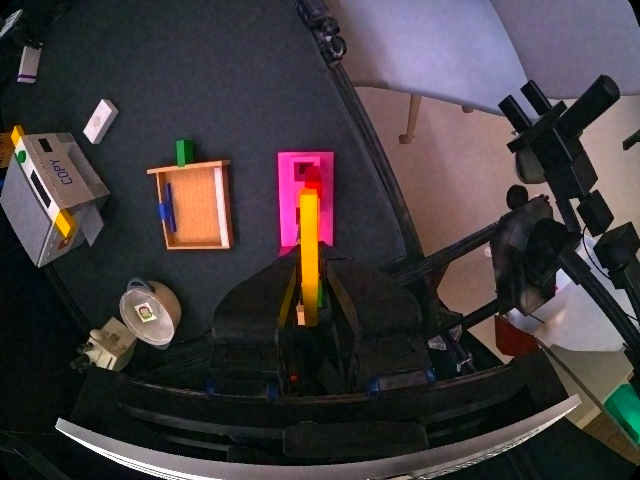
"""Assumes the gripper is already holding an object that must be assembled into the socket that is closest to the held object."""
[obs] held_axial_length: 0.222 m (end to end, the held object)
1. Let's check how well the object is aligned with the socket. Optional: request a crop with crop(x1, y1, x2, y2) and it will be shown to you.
crop(260, 130, 360, 230)
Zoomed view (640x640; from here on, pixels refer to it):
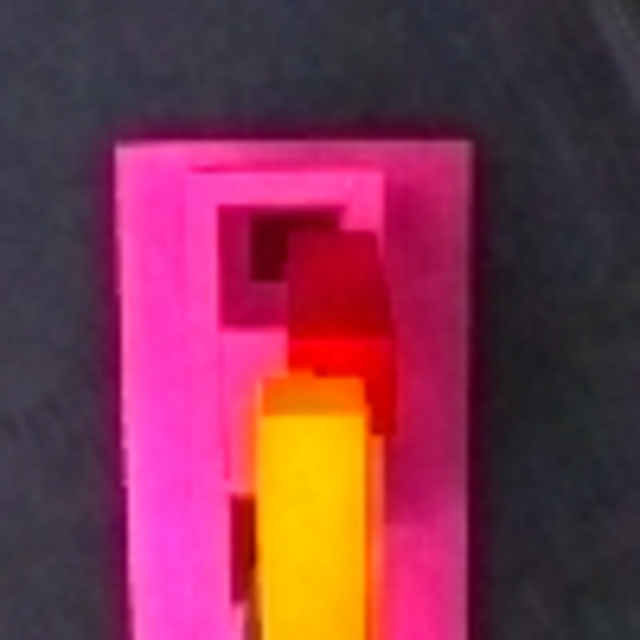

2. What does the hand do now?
Swing the object's tail end 11° toward the top of the picture, pivoting on its leading end. Move the object 8 mm to the left. Then push it straight in.

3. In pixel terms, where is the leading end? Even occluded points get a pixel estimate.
(332, 274)

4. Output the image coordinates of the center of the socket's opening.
(283, 268)

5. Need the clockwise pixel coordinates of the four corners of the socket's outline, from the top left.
(219, 206), (347, 204), (348, 330), (221, 331)

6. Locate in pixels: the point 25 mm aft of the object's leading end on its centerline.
(335, 315)

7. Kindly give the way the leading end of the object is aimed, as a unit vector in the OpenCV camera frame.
[-0.05, -0.49, 0.87]

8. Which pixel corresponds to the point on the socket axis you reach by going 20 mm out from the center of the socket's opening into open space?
(280, 277)

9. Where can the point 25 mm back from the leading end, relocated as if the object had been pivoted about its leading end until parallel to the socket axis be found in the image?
(332, 286)

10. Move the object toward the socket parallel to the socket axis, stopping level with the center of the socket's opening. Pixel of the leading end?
(332, 272)
